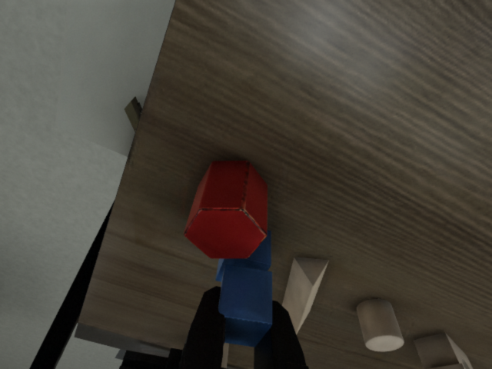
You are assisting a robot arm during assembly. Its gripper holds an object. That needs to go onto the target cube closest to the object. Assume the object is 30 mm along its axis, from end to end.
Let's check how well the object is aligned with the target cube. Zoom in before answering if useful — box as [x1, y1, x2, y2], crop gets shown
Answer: [170, 229, 310, 369]
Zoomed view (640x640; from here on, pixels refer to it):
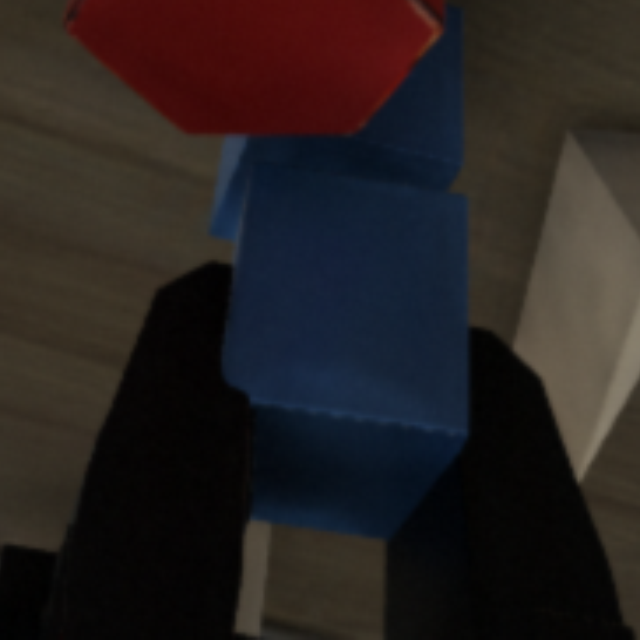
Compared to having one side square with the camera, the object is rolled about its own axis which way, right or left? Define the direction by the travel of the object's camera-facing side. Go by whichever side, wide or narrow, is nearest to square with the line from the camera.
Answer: Right
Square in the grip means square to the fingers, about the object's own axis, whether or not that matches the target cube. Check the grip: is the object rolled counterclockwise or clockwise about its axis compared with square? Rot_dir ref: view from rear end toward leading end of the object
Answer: Counterclockwise
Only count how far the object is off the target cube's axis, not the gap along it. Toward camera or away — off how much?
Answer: 9.0 mm toward the camera.
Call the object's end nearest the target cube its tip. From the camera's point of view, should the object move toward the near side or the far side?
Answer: Toward the far side.
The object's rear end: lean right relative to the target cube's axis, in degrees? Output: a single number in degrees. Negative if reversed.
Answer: 0
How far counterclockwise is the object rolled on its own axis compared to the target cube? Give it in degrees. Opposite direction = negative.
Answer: 7
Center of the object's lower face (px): (342, 239)
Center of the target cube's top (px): (330, 202)
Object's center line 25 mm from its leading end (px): (326, 433)
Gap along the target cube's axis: 11.4 mm
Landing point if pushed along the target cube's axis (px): (348, 164)
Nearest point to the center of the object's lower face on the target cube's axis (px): (324, 276)
